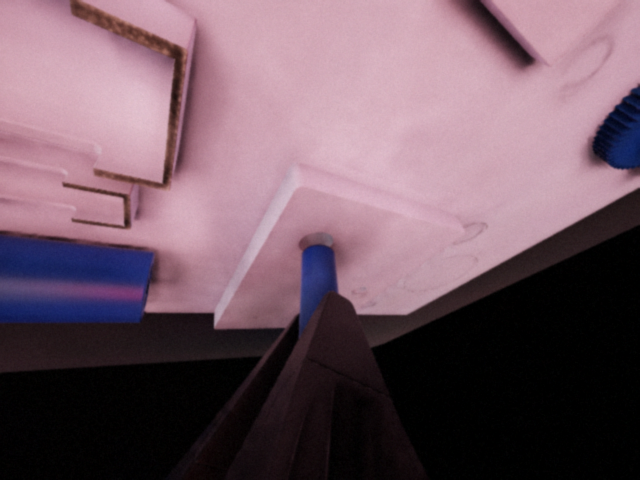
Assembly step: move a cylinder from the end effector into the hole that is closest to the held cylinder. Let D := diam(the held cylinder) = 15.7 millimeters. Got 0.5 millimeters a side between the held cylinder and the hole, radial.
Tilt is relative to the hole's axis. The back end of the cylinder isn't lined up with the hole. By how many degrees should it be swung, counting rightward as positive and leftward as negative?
+8°
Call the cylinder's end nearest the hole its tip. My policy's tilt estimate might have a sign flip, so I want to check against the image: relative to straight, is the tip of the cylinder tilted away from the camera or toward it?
The tip is tilted away from the camera.
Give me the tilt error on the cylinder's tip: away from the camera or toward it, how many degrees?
Away from the camera, 11°
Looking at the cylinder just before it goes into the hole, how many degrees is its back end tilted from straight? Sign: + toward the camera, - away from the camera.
+11°
